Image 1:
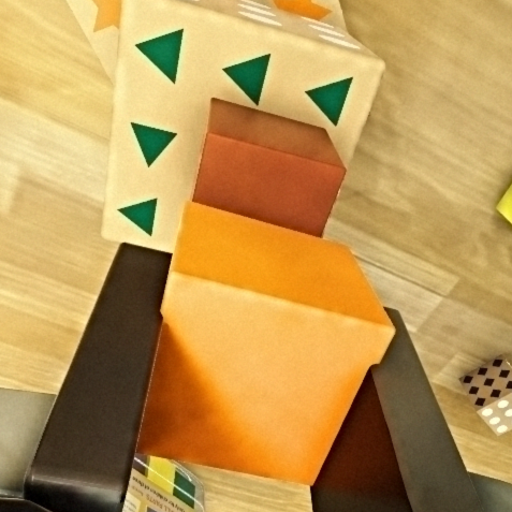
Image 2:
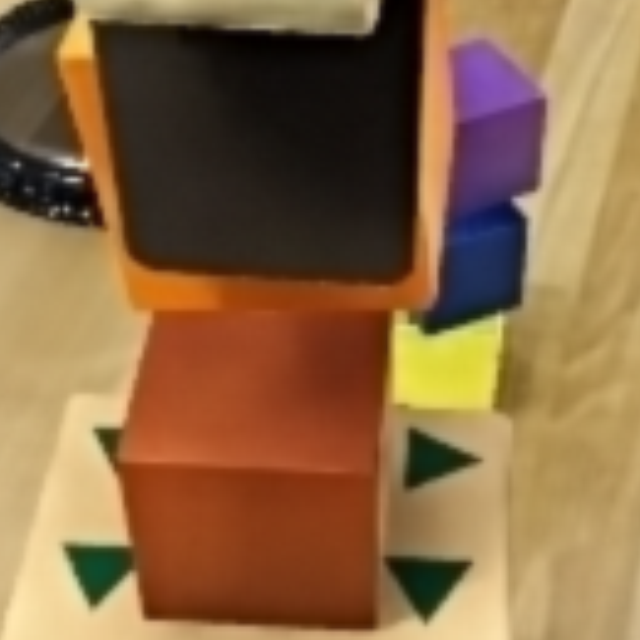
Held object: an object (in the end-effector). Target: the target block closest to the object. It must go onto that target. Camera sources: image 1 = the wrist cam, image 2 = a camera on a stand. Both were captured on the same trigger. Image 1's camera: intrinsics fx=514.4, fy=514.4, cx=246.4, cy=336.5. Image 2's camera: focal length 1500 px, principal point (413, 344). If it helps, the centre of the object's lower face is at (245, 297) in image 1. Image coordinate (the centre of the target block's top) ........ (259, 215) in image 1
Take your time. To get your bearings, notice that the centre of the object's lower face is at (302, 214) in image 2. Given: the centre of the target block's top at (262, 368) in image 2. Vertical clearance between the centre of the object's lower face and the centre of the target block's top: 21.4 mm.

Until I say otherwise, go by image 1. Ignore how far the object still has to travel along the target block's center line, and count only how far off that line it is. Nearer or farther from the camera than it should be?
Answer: farther
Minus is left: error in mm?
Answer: -4 mm
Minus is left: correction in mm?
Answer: 4 mm
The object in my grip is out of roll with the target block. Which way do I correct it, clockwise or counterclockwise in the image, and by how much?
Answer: Counterclockwise, by 2°.
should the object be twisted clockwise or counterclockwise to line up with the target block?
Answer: counterclockwise
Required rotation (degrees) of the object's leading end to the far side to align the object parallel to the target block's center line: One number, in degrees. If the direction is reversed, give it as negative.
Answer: -6
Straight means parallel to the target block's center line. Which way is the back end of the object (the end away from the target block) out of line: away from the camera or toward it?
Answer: Toward it
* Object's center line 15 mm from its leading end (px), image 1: (249, 347)
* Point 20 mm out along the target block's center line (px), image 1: (265, 268)
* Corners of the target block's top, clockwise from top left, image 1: (206, 130), (349, 168), (303, 285), (179, 257)
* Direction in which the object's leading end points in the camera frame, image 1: [-0.04, -0.52, 0.85]
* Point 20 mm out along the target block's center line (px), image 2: (250, 209)
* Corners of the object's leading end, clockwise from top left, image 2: (189, 131), (455, 125), (434, 313), (131, 314)
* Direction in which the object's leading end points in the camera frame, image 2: [0.09, 0.71, 0.69]
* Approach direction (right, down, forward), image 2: [-0.02, 0.72, 0.69]
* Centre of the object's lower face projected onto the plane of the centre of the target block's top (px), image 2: (310, 385)
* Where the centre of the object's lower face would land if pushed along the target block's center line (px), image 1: (242, 236)
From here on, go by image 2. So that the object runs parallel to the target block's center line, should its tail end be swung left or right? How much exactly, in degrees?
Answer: 6° right
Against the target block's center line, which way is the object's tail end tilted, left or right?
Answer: Left
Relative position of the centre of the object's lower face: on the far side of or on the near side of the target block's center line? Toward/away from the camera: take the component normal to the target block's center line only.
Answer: Near side
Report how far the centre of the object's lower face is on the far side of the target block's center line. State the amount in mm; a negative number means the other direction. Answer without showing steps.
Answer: -3
